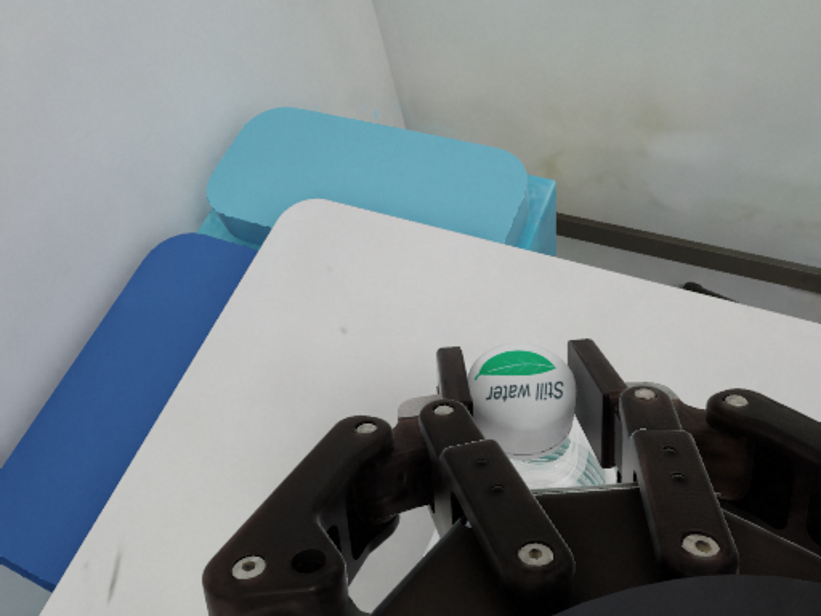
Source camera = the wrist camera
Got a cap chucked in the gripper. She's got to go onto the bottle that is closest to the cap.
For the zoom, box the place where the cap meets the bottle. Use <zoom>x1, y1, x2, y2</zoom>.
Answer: <zoom>400, 300, 630, 530</zoom>
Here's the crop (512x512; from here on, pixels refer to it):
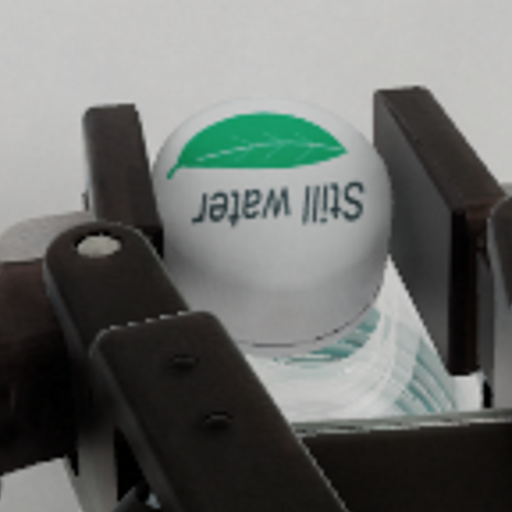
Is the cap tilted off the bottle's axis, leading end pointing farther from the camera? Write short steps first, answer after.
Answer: If it were straight, the cap would be seen about 20° from end-on
It's seen about 35° from end-on
Its rear end leans 35 - 20 = 15° farther from the camera, so its leading end points closer to the camera
Final answer: no
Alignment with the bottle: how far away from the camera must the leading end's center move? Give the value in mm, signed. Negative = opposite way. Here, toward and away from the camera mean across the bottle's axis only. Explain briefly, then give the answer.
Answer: Leading end at [263, 254], bottle at [306, 291]
Gap along the axis ≈ 10.0 mm
Pushed straight on, it lands at [266, 278]
Its miss has a component of 15.1 px farther from the camera
Scale that way ≈ 6.8 px/mm
Offset = 15.1 / 6.8 = 2.2 mm
Final answer: -2.2
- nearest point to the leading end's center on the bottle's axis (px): [304, 266]
